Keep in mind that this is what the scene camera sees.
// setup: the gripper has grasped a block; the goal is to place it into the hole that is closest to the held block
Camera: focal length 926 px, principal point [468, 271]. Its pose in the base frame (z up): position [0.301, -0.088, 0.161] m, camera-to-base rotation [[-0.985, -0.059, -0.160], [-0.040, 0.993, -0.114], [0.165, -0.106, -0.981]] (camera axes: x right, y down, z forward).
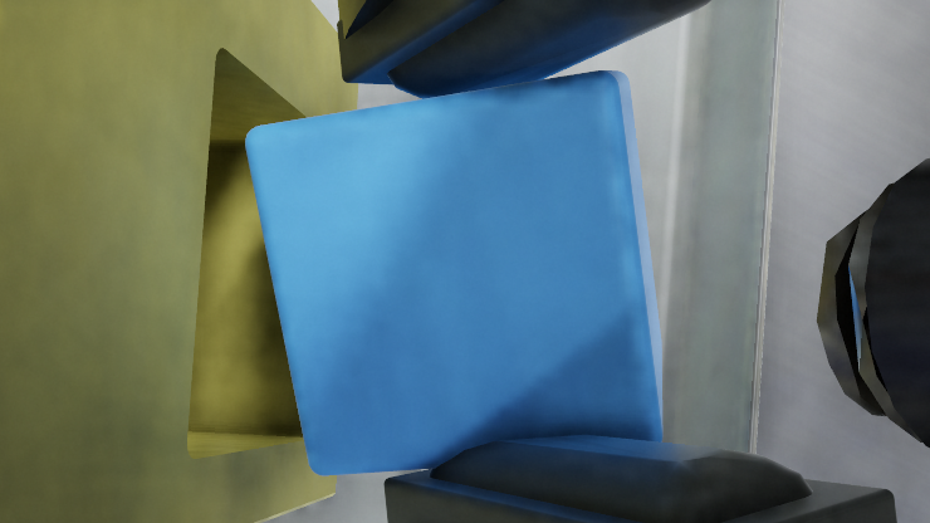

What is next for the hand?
Swing the block's rear end 8° down in the image and 3° farther from the camera, pivoting on its leading end. Turn it 19° clockwise, as seen from its rear end. Then guide it straight in.
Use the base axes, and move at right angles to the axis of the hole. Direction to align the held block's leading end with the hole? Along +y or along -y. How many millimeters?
-y, 0.4 mm
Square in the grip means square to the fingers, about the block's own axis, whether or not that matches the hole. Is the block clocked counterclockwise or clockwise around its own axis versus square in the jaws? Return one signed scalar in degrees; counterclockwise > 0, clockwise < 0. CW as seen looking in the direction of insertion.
13
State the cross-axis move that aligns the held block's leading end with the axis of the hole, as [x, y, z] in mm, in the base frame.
[0.1, -0.4, 0.3]
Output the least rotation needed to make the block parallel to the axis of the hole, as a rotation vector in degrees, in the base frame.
[-2, -4, -7]
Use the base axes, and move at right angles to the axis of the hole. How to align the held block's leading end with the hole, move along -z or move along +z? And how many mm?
+z, 0.3 mm
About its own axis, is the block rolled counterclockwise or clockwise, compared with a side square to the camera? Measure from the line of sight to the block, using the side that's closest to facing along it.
counterclockwise
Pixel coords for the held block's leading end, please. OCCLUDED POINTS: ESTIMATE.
[331, 275]
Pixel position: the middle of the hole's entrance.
[276, 270]
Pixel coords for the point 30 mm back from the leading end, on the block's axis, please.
[579, 245]
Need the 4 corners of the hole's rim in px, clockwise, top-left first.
[216, 41], [337, 143], [320, 437], [185, 460]
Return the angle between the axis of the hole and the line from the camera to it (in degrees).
68°
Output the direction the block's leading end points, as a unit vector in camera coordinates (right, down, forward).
[-0.97, 0.11, 0.22]
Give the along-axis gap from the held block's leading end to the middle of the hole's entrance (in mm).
6.8 mm
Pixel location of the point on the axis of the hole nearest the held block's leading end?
[330, 271]
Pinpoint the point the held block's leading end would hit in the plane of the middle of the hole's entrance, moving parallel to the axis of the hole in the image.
[277, 274]
